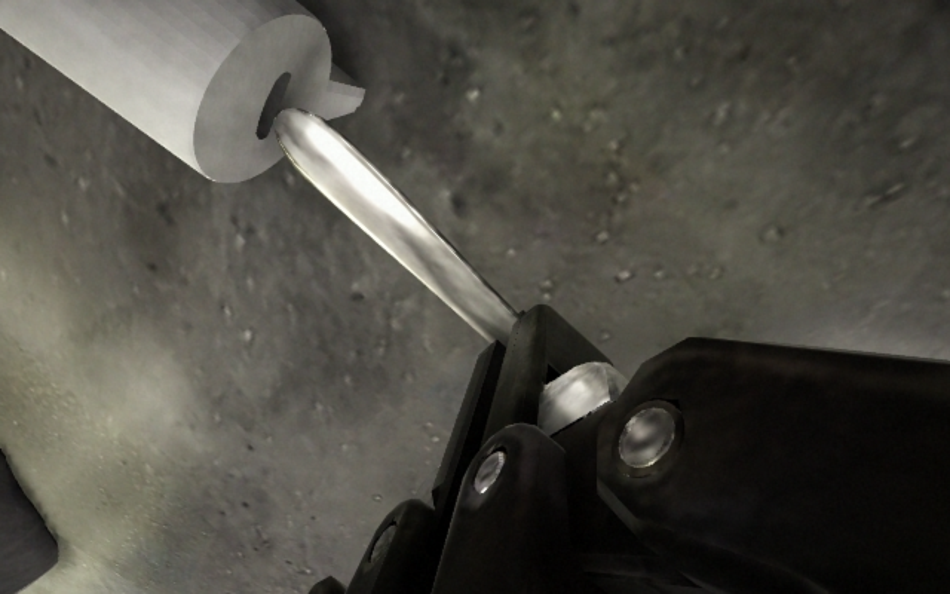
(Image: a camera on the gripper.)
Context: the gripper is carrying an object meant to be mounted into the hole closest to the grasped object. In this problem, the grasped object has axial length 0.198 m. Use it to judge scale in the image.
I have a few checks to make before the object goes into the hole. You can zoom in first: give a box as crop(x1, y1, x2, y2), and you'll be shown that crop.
crop(200, 40, 490, 330)
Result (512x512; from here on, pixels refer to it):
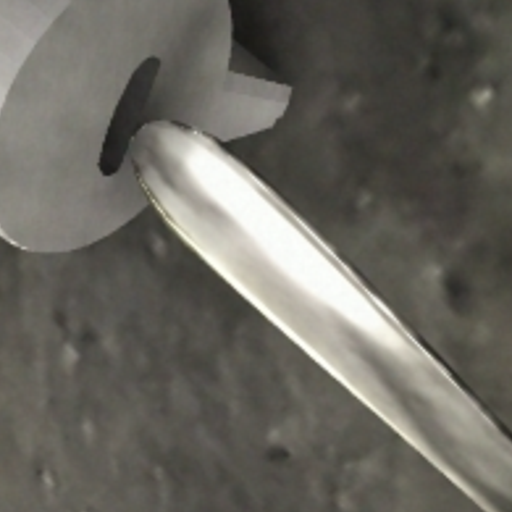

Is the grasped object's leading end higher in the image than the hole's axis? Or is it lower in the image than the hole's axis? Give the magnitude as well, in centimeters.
lower, 0.05 cm

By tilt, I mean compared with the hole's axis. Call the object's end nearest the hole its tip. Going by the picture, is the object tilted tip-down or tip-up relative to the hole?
tip-up

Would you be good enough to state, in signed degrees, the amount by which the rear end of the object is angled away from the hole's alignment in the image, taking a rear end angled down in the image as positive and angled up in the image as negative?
+5.3°

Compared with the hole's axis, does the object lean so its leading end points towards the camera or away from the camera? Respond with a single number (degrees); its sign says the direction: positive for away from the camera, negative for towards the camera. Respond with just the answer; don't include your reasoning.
1.7

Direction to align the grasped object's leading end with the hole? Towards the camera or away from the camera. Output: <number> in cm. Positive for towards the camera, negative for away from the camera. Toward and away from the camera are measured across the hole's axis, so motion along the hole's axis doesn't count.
0.19

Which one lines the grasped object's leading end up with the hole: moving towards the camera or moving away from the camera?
towards
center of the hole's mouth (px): (125, 119)
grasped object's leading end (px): (139, 136)
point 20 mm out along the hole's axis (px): (283, 241)
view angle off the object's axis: 62.7°
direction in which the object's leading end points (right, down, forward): [-0.73, -0.67, -0.11]
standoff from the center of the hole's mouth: 0.11 cm
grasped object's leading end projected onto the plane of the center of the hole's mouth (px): (130, 129)
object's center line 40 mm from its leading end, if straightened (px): (435, 364)
